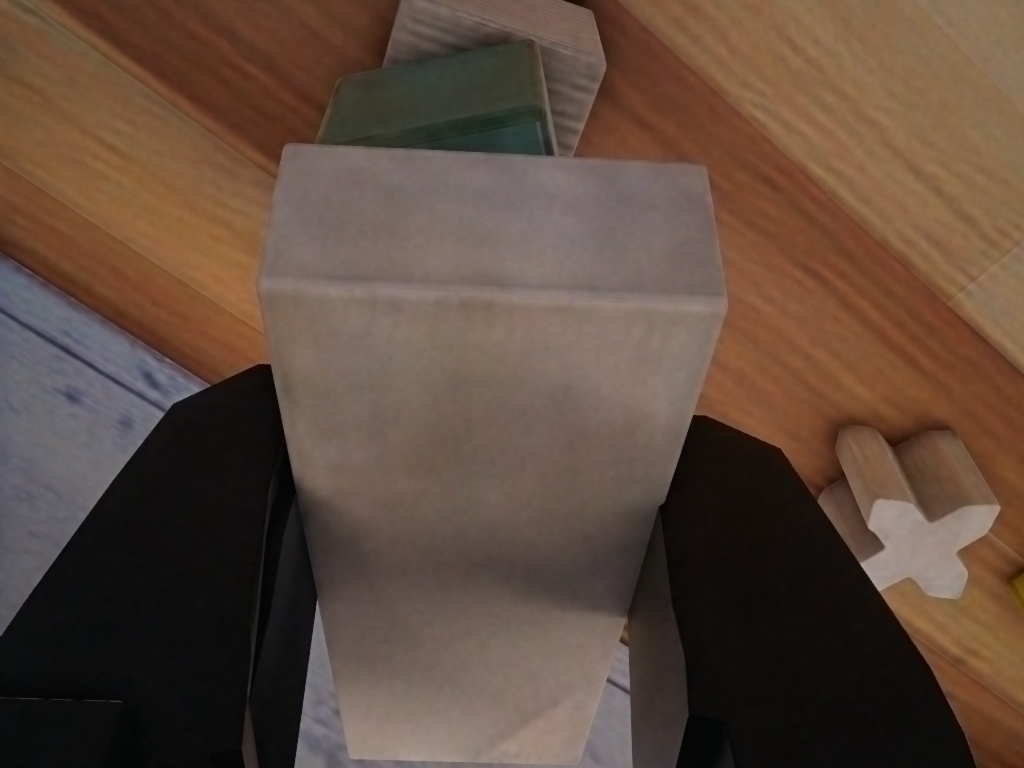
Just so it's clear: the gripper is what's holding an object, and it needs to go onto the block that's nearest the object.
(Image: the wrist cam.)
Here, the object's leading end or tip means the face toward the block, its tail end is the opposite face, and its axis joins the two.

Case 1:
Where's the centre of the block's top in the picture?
(452, 243)
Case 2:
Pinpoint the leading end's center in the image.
(477, 487)
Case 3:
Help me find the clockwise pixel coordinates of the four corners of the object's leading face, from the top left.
(283, 137), (707, 158), (576, 664), (358, 658)
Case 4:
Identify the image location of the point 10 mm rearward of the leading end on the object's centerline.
(474, 575)
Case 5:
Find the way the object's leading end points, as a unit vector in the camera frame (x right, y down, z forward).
[0.01, -0.80, 0.60]
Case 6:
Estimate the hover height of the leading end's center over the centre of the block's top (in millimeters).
35 mm
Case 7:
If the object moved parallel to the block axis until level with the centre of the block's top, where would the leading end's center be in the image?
(482, 314)
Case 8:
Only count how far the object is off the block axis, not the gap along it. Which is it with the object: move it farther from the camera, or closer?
Move it closer to the camera, 10 mm.
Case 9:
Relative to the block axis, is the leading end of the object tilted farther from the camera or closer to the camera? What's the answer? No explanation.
Closer
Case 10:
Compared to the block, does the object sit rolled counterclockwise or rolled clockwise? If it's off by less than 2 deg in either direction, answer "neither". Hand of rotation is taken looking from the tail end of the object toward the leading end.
Clockwise
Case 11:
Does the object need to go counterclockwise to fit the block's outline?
Yes
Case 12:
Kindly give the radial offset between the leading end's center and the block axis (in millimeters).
11 mm
